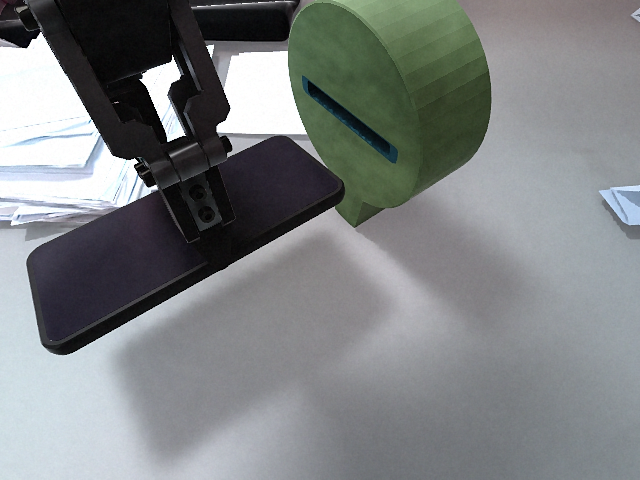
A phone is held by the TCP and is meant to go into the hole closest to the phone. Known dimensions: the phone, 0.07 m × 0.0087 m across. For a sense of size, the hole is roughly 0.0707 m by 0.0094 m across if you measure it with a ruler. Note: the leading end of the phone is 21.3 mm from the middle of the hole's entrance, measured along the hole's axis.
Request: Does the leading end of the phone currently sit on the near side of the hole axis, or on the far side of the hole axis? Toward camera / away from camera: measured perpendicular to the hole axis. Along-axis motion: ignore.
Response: Far side
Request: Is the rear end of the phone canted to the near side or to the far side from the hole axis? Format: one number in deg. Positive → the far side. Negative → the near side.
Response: 1
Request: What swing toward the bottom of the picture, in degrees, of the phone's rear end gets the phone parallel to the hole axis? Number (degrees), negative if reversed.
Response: 1
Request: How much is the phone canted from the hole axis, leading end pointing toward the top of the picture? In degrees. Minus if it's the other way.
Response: -1
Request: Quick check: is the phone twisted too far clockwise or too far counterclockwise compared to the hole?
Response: counterclockwise
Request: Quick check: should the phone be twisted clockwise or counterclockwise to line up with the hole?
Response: clockwise
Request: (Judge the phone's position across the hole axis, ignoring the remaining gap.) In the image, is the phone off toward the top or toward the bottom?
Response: Bottom
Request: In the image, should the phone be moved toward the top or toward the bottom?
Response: Top
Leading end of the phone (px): (314, 161)
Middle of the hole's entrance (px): (345, 116)
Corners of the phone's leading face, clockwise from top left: (286, 133), (347, 182), (348, 193), (288, 144)
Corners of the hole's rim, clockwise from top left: (307, 79), (390, 144), (388, 159), (308, 93)
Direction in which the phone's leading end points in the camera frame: [0.82, -0.48, 0.31]
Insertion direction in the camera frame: [0.80, -0.50, 0.32]
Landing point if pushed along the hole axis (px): (344, 145)
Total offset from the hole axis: 20.3 mm
